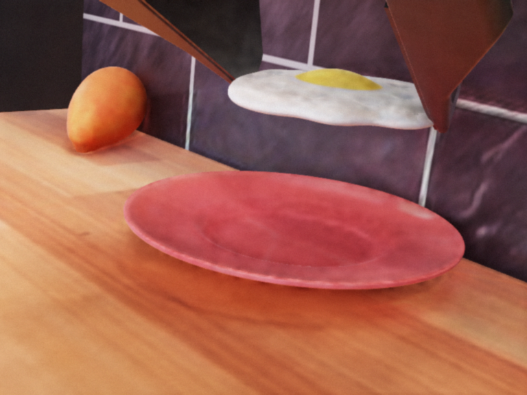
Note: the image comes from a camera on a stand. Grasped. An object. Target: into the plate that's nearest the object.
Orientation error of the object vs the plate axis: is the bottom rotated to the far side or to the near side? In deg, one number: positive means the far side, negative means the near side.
+1
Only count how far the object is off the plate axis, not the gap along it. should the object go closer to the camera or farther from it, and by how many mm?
farther from the camera, 4.1 mm
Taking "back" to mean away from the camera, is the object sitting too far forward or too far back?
too far forward
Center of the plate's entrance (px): (296,218)
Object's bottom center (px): (336,106)
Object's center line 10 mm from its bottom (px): (341,69)
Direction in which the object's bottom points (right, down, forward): [-0.09, 0.95, 0.31]
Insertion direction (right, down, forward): [-0.10, 0.95, 0.29]
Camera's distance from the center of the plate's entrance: 23.0 cm
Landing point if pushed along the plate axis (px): (321,226)
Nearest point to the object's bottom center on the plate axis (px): (310,101)
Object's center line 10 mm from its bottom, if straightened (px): (341,69)
